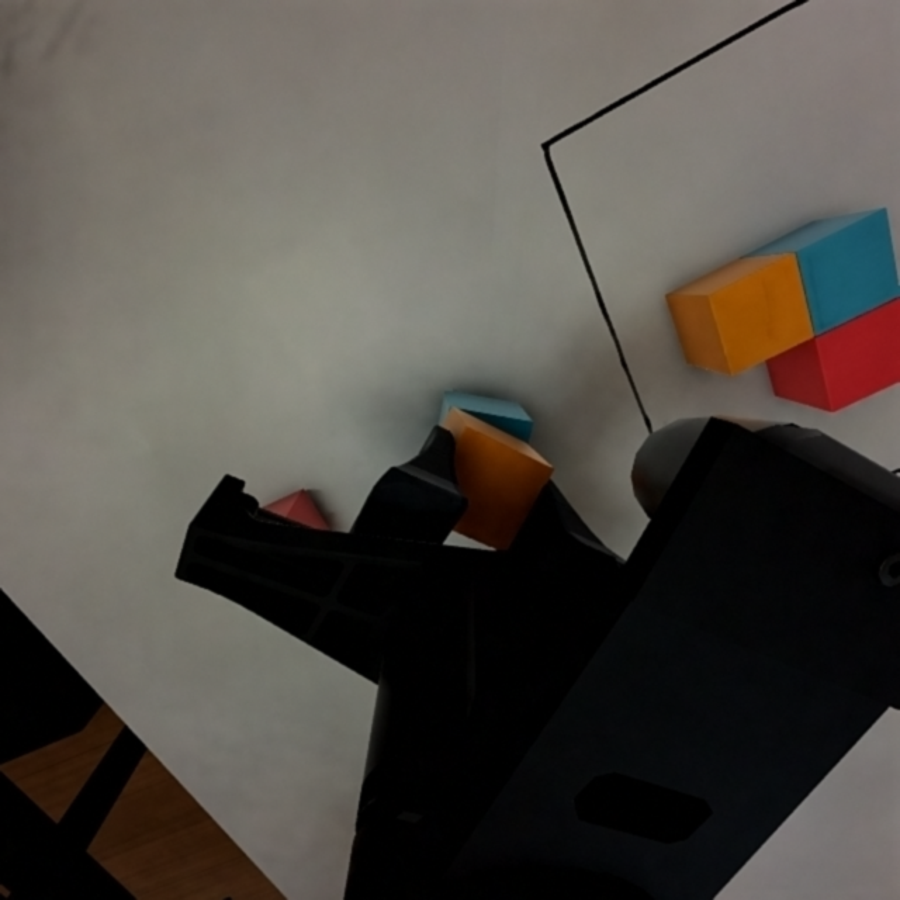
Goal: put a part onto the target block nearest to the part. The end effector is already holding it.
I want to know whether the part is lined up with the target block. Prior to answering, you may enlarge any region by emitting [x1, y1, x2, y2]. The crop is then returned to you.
[370, 340, 570, 540]
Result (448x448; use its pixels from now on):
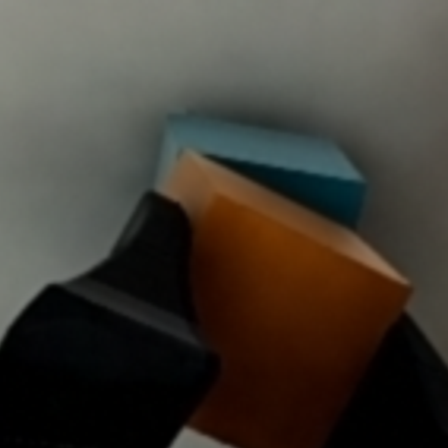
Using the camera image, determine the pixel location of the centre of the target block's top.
(254, 257)
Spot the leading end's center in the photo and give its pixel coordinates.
(224, 273)
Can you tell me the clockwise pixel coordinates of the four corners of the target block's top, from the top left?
(178, 148), (370, 183), (324, 359), (141, 330)
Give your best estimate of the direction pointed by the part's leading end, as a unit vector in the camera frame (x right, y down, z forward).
[-0.12, -0.27, 0.96]
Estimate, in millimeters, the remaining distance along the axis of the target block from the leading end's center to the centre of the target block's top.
3 mm
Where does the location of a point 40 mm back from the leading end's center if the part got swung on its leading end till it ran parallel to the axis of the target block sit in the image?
(247, 351)
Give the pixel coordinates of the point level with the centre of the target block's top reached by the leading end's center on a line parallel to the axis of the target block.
(223, 268)
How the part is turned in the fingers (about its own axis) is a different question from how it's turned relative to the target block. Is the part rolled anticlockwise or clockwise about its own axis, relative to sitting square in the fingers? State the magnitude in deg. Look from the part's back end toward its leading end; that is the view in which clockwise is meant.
Clockwise, 1 degree
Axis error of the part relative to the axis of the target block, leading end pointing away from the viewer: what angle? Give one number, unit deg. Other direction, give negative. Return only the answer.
+1
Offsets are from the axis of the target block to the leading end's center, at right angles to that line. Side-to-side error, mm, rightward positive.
-7 mm
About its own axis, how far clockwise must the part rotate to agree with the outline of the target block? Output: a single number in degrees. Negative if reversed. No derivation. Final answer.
-17
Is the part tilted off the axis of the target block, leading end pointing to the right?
No
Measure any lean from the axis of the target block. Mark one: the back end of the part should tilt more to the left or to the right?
left
